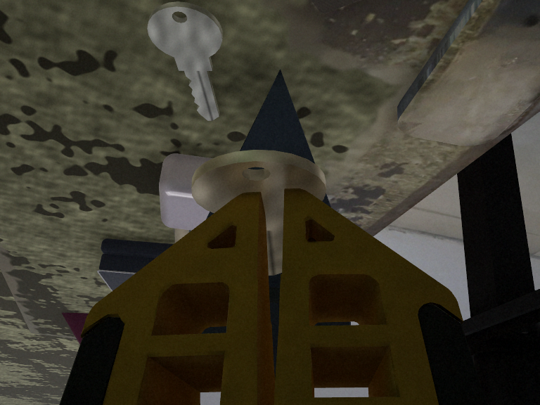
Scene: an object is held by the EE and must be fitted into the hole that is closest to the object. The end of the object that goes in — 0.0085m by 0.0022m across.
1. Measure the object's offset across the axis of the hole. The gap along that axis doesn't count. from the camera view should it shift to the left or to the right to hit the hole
to the right

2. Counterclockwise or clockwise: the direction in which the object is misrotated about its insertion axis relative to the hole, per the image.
counterclockwise

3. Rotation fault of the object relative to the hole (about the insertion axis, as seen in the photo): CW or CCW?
CCW

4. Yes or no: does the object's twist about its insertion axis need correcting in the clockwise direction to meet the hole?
Yes

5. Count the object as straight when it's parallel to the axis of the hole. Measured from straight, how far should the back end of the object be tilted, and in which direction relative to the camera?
2.7°, away from the camera

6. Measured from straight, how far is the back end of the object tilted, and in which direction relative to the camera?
2.7°, toward the camera

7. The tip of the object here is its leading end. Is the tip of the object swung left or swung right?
It's swung right.

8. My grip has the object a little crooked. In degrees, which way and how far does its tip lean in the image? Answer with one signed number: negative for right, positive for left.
-6.3°
